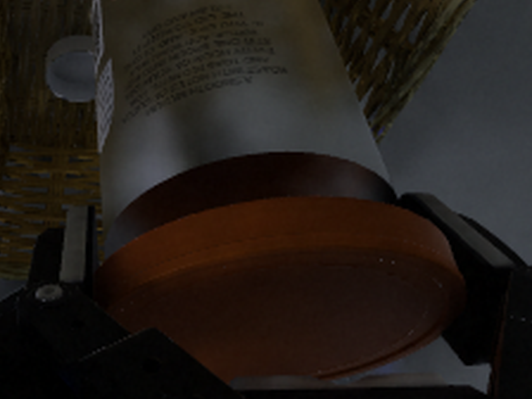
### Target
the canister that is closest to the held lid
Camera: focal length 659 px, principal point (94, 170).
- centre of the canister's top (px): (248, 245)
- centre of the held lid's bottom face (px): (260, 292)
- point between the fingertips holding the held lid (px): (236, 220)
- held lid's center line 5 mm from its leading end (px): (264, 314)
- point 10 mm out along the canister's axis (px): (256, 280)
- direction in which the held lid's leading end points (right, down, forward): [-0.03, -0.81, 0.59]
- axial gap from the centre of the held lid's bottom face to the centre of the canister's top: 19.6 mm
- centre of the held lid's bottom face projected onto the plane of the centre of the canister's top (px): (244, 217)
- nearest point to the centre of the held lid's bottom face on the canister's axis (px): (263, 317)
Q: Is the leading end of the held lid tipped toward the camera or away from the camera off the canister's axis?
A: toward
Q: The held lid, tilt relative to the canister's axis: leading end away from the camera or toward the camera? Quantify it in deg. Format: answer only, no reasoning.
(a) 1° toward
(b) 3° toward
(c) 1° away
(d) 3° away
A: b
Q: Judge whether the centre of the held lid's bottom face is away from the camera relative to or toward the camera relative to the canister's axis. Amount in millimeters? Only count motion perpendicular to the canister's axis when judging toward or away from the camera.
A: toward, 12.6 mm
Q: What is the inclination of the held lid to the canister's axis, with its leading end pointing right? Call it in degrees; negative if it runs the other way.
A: +1
